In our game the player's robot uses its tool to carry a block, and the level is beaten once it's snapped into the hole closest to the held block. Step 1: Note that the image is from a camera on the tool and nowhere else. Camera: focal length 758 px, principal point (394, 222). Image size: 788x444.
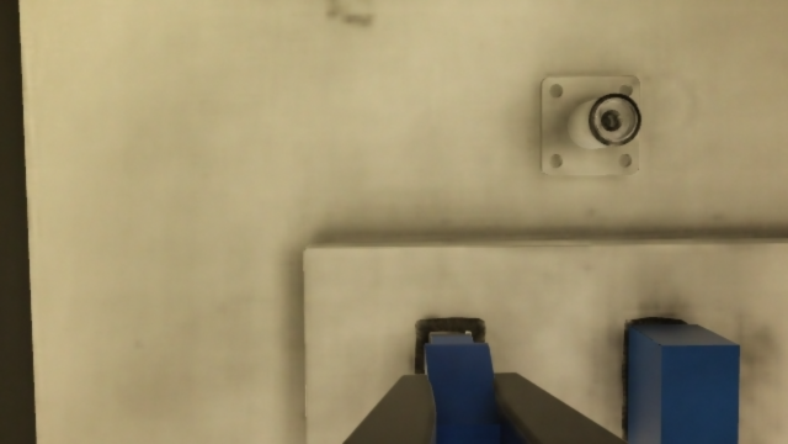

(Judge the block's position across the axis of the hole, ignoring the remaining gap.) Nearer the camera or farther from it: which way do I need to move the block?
Farther from it.

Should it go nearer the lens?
No

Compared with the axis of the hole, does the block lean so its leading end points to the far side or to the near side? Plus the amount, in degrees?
3 deg to the near side

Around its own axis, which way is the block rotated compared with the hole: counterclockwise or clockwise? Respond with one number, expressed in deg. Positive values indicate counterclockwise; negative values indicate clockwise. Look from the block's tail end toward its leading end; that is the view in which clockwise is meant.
0
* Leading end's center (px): (451, 389)
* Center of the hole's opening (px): (450, 387)
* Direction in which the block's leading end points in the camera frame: [-0.01, -0.13, 0.99]
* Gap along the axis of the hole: 8 mm
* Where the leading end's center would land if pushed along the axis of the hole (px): (447, 376)
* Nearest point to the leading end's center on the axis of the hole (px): (454, 400)
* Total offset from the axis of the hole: 2 mm
